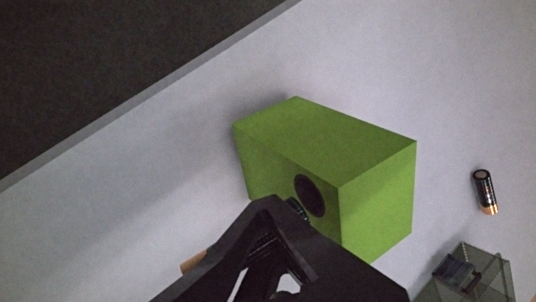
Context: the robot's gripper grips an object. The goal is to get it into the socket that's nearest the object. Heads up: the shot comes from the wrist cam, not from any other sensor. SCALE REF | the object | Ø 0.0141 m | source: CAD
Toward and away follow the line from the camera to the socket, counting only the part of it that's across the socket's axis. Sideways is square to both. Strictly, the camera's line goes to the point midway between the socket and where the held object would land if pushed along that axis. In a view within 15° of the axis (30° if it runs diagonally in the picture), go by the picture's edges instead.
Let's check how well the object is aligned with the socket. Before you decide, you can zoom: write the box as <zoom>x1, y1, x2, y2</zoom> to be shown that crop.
<zoom>250, 160, 350, 260</zoom>
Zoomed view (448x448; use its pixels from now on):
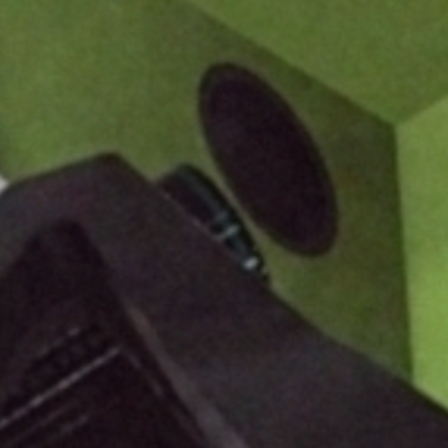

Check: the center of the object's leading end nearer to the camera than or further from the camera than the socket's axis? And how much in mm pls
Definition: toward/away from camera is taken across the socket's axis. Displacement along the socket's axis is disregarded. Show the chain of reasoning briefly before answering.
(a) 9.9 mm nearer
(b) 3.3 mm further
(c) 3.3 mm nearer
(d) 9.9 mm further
Leading end at x=228, y=228, socket at x=265, y=160
Gap along the axis ≈ 4.7 mm
Pushed straight in, it lands at x=270, y=203
Its miss has a component of 17.3 px further from the camera
Scale that way ≈ 5.17 px/mm
Offset = 17.3 / 5.17 = 3.3 mm
=> b

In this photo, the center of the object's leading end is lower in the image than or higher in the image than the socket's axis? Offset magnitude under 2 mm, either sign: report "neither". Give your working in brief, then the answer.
Leading end at x=228, y=228, socket at x=265, y=160
Gap along the axis ≈ 4.7 mm
Pushed straight in, it lands at x=270, y=203
Its miss has a component of 39.2 px toward the bottom of the picture
Scale that way ≈ 11.63 px/mm
Offset = 39.2 / 11.63 = 3.4 mm
=> lower

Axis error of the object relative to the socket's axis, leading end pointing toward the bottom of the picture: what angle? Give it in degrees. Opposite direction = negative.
-1

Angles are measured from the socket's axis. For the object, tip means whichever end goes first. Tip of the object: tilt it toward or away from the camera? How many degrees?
Away, 11°

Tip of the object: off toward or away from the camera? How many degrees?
Toward, 11°
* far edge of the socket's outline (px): x=231, y=181
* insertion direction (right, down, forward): [0.82, -0.40, 0.42]
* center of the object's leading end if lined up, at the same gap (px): x=222, y=185
